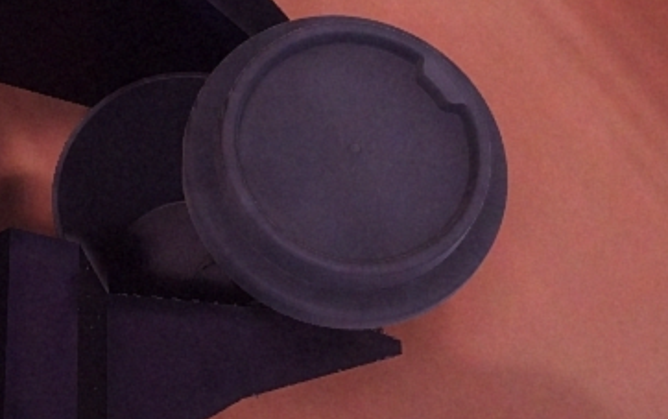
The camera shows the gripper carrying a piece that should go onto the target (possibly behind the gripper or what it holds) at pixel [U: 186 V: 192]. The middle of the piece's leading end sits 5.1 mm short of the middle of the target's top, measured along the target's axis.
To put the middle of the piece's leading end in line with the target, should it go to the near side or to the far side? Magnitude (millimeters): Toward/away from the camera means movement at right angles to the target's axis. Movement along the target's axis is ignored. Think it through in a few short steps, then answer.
Bottom at [343, 169], target at [186, 192]
Gap along the axis ≈ 5.1 mm
Pushed straight on, it lands at [339, 185]
Its miss has a component of 30.1 px to the far side
Scale that way ≈ 8.19 px/mm
Offset = 30.1 / 8.19 = 3.7 mm
Answer: near side, 3.7 mm
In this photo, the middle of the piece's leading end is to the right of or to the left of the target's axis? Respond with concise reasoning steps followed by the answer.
Bottom at [343, 169], target at [186, 192]
Gap along the axis ≈ 5.1 mm
Pushed straight on, it lands at [339, 185]
Its miss has a component of 149.6 px right
Scale that way ≈ 8.72 px/mm
Offset = 149.6 / 8.72 = 17.2 mm
Answer: right
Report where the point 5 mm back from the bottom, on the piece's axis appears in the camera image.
[352, 152]
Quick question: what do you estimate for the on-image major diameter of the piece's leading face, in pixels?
328 px
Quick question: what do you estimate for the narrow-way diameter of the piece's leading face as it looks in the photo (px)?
296 px
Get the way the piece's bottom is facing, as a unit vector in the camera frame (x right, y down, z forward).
[-0.14, 0.41, 0.90]
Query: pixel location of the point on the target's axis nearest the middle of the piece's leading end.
[186, 176]
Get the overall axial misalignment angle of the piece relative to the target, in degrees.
5 degrees
